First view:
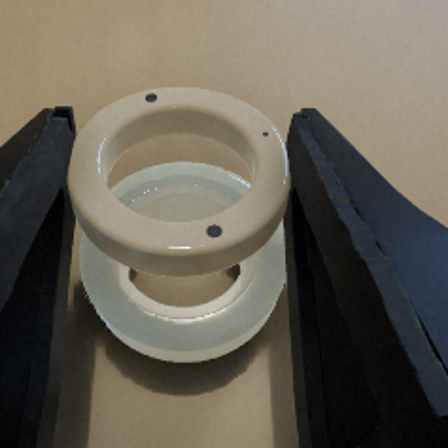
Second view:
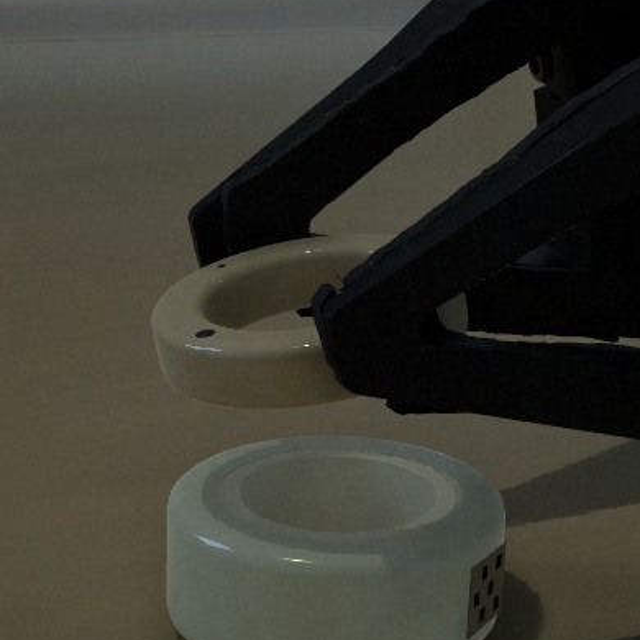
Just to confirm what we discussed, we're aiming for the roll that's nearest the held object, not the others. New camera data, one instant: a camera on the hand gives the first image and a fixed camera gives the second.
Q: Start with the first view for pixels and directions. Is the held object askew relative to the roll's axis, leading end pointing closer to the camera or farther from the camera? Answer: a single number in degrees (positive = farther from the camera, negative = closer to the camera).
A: -11.8

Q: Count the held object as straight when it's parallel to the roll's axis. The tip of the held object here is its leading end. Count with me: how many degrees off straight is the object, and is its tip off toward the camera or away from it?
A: 11.8 degrees, toward the camera.

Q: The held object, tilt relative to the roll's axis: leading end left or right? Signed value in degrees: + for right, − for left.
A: -1.4

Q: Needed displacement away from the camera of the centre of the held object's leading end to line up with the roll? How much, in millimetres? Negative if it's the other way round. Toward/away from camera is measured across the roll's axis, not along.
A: -3.9

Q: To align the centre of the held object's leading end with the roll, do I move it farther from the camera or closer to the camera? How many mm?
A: 3.9 mm closer

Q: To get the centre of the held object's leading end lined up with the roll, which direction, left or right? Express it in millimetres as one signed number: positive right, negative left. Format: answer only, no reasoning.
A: 0.1
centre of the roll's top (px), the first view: [183, 248]
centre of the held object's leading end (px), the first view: [179, 187]
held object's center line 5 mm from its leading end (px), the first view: [179, 170]
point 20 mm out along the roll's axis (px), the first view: [180, 208]
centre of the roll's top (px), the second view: [339, 491]
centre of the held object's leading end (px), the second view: [317, 346]
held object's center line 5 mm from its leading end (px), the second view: [310, 309]
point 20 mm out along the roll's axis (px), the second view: [344, 347]
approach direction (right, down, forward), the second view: [-0.09, 0.94, 0.32]
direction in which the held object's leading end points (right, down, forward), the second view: [0.10, 0.91, 0.41]
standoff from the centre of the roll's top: 20.7 mm
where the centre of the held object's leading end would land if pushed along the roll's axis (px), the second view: [312, 496]
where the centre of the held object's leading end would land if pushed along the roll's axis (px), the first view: [182, 231]

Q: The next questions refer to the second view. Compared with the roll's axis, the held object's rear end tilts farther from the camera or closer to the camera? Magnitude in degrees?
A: 4.2° closer

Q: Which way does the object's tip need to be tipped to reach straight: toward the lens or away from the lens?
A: Toward the lens, by 4.2°.
